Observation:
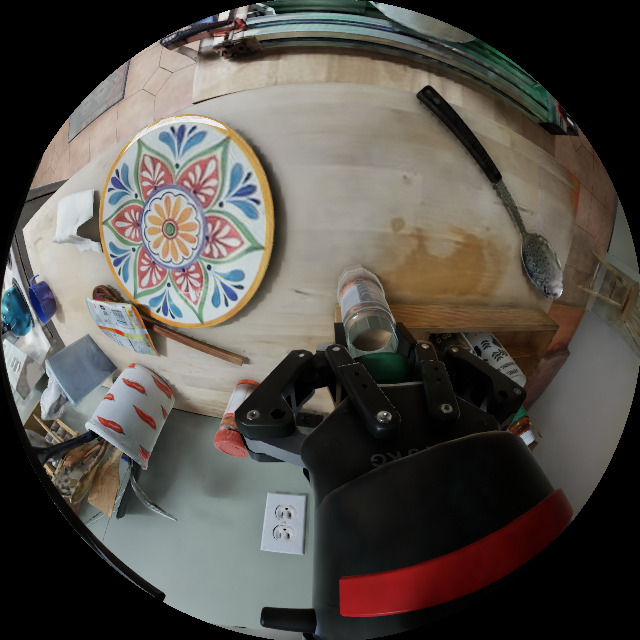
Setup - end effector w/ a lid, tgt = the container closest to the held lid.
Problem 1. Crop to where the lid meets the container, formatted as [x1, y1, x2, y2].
[320, 290, 440, 410]
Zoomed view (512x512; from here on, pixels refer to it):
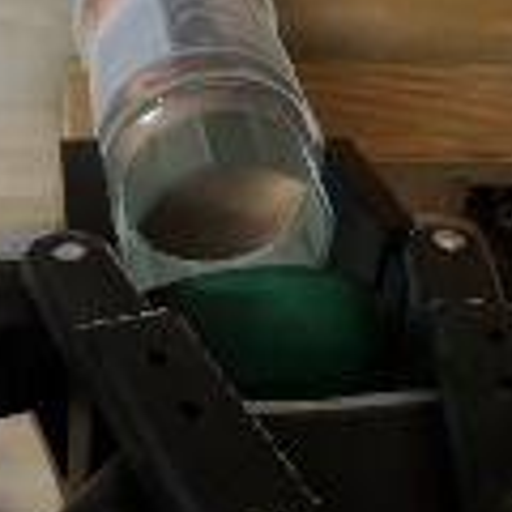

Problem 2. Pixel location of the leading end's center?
[245, 316]

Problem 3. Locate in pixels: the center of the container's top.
[230, 245]

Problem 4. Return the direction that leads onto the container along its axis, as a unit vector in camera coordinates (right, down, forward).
[0.03, -0.55, 0.84]

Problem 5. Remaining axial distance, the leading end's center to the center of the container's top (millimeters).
16 mm

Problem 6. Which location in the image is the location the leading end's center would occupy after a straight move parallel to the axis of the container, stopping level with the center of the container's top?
[229, 246]

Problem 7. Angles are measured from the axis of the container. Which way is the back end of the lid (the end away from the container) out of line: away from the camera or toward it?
Away from the camera

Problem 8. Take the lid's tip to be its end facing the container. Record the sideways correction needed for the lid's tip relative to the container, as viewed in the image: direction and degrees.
Left, 7.9°

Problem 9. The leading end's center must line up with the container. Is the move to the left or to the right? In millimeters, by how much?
0 mm

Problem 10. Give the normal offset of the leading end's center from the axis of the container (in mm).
0
